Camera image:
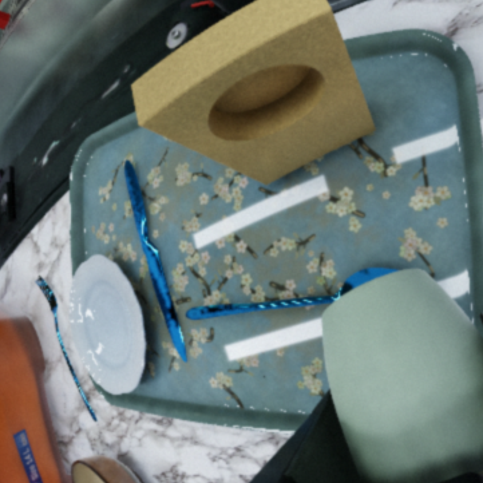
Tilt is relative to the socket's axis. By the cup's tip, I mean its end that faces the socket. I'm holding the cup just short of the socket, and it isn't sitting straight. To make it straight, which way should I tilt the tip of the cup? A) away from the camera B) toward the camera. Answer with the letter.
B
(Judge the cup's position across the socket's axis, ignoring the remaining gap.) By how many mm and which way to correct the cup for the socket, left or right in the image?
10 mm left
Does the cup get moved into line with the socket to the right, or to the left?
left
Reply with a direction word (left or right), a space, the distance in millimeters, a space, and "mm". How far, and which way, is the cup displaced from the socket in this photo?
right 10 mm
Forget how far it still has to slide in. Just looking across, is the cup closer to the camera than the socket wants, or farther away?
closer
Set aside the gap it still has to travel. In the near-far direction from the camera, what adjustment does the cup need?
Move it farther from the camera.
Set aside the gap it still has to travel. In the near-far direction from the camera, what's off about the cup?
It's too near the camera.
